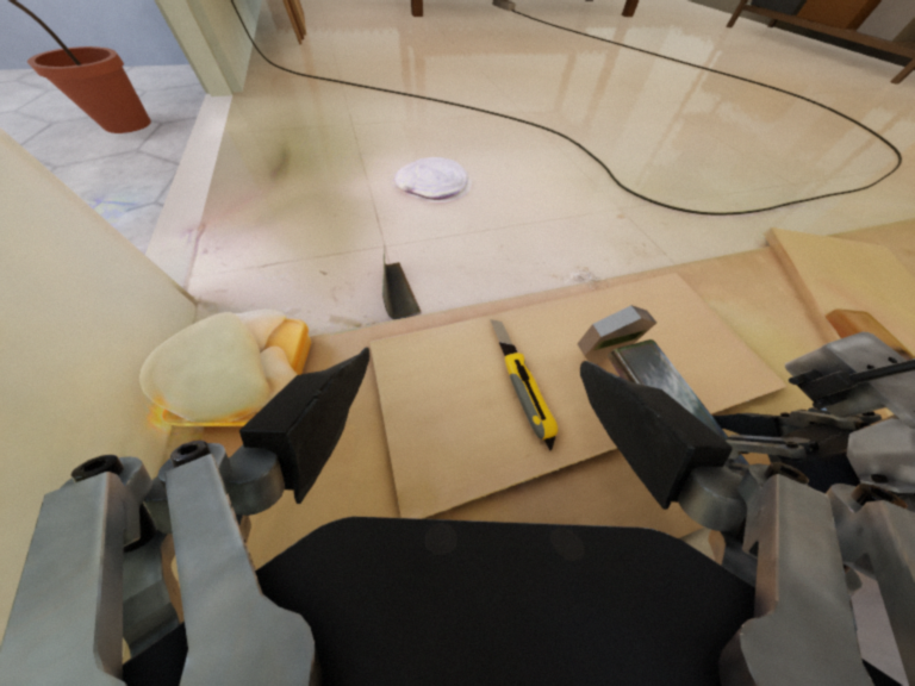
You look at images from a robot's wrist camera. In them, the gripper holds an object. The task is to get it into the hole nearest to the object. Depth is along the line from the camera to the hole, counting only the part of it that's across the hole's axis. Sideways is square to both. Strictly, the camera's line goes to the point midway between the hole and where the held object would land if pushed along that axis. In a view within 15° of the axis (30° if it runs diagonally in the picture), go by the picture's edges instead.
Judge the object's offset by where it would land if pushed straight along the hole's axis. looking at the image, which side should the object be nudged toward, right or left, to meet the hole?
left

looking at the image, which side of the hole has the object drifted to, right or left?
right
